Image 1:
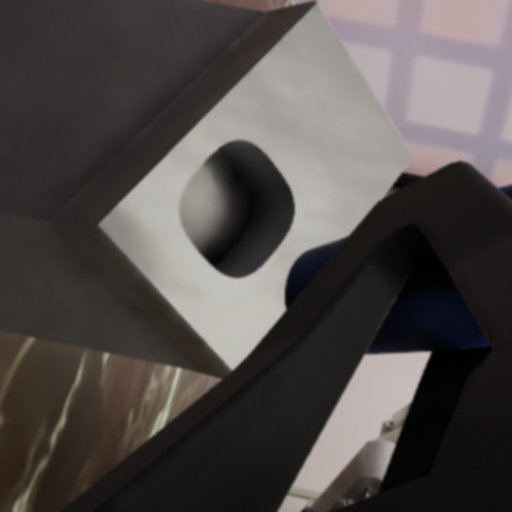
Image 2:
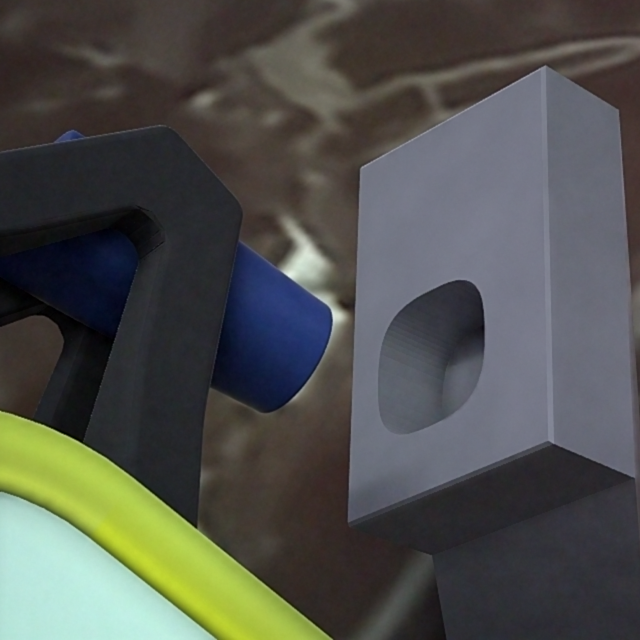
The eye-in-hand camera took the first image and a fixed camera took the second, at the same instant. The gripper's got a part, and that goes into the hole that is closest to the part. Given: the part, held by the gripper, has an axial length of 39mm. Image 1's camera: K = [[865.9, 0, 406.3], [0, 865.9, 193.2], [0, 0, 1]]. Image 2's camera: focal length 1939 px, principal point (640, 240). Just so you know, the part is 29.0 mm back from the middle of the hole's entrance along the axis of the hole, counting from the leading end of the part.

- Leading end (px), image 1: (324, 301)
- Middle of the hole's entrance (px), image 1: (240, 209)
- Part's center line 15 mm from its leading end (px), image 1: (402, 285)
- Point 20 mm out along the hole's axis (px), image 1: (313, 211)
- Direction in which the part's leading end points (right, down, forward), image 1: [-0.76, 0.22, 0.61]
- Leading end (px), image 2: (294, 359)
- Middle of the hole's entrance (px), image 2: (430, 356)
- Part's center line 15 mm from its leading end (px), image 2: (196, 300)
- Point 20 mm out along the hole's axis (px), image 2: (322, 309)
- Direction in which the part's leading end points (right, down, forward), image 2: [0.71, 0.51, 0.48]
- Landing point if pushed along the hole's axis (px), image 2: (458, 426)
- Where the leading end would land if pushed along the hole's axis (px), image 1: (213, 285)
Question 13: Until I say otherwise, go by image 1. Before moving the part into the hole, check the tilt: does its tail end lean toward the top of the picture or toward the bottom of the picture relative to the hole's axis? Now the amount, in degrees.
14° up
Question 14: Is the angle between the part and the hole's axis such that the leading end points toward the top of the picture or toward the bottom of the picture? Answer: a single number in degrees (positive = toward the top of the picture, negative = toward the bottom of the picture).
-14
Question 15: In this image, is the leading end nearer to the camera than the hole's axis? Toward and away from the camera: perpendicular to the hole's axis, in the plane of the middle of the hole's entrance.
Yes
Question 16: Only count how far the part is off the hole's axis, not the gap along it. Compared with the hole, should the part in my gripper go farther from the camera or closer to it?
It should go farther from the camera.
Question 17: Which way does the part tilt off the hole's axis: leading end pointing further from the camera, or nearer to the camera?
Nearer
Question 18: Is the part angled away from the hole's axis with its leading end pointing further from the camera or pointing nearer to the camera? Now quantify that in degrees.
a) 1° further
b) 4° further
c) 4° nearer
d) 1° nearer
c
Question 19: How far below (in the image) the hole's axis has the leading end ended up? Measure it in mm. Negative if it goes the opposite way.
13.4
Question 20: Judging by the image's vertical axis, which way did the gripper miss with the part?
Down
